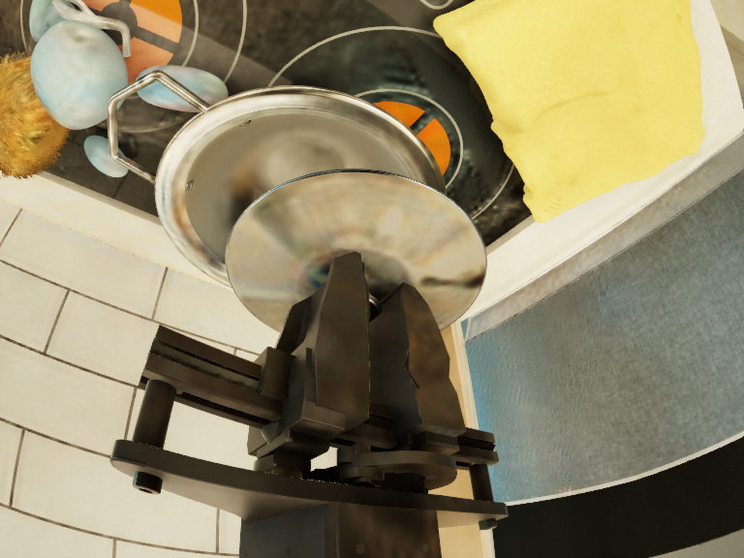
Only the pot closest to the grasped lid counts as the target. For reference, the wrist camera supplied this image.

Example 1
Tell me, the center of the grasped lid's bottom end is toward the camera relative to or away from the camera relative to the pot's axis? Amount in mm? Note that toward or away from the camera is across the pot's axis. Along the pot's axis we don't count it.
1.8 mm away

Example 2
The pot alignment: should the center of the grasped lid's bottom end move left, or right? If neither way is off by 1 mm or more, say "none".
left

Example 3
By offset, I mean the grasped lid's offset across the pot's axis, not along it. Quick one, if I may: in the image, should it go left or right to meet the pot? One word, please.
left

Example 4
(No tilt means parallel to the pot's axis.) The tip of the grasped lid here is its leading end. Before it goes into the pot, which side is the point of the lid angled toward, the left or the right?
It's angled toward the right.

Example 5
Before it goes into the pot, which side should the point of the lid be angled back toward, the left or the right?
It should be angled back toward the left.

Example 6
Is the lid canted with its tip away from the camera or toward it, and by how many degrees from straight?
Tip away from the camera, 5°

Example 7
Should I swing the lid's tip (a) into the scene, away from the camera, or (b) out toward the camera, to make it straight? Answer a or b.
b
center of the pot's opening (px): [297, 224]
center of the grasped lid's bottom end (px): [355, 281]
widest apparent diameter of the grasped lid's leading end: 261 px
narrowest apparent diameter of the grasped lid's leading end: 180 px
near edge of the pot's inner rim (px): [296, 110]
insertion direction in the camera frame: [-0.04, -0.80, 0.59]
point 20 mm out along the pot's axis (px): [292, 270]
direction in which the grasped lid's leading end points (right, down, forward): [-0.01, -0.75, 0.66]
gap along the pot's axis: 21.9 mm
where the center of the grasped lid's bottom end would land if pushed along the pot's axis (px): [354, 230]
